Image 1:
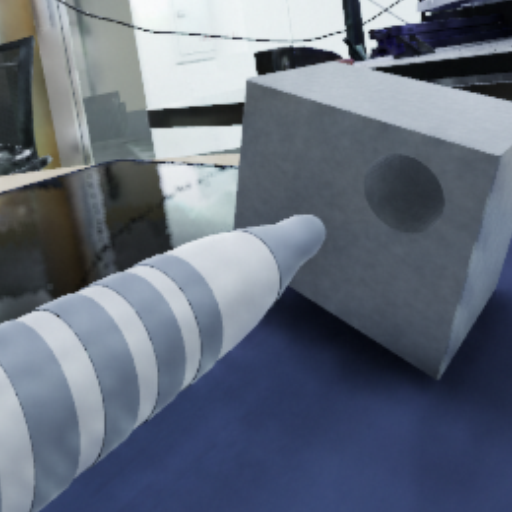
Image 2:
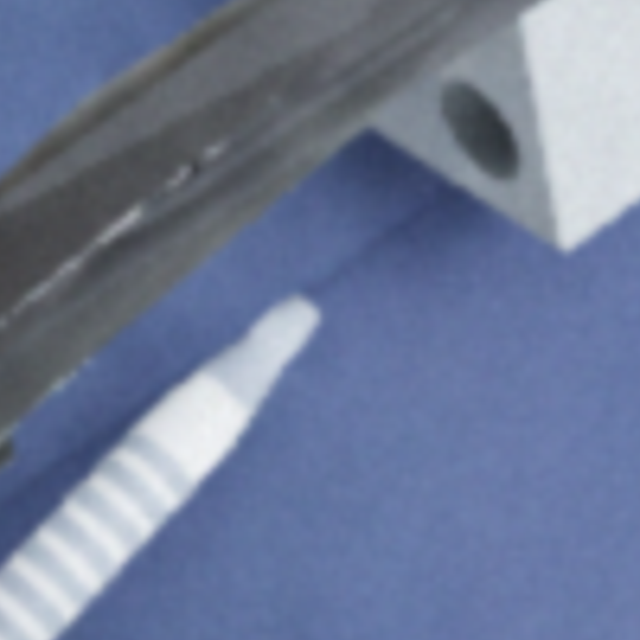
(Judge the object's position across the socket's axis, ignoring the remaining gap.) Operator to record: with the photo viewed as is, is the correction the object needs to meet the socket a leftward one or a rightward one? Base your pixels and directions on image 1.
Leftward

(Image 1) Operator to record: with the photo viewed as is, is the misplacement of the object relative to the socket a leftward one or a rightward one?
Rightward

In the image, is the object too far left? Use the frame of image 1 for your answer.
No

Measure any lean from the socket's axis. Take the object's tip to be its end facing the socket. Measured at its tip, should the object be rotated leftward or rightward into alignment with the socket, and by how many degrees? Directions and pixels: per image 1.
Rightward, 7.1°

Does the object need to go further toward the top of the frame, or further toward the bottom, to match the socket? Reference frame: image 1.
Further toward the bottom

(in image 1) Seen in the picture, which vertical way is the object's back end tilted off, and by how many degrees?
Up, 8.2°
